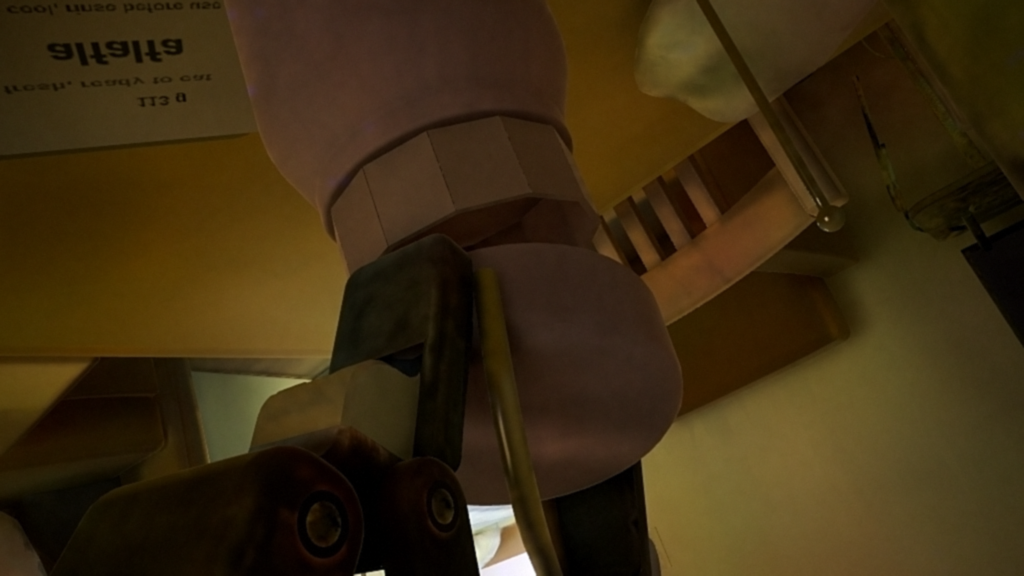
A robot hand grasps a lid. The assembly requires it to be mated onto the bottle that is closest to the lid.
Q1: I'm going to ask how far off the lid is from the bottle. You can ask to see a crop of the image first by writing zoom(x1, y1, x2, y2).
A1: zoom(210, 46, 740, 576)
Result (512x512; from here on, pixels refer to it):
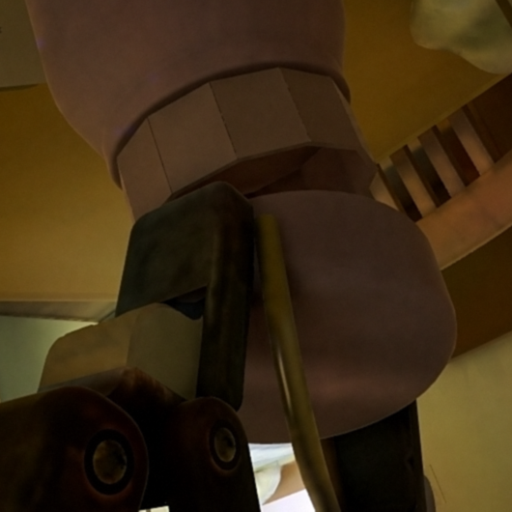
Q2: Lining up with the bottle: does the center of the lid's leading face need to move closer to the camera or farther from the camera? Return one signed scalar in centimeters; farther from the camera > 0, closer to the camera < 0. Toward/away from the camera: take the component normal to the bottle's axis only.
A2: -0.03
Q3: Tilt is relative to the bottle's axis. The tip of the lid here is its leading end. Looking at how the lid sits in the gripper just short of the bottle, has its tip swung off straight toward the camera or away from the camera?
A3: Its tip has swung 21° away from the camera.
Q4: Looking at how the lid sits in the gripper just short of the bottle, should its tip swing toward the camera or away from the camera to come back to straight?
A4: Its tip should swing 21° toward the camera.
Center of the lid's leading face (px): [290, 293]
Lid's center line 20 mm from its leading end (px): [305, 380]
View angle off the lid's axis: 54 degrees
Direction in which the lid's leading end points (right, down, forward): [-0.14, -0.74, 0.66]
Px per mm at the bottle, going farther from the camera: 1.8
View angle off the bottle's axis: 67 degrees
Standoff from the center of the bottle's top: 1.87 cm
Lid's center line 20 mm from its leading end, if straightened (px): [325, 387]
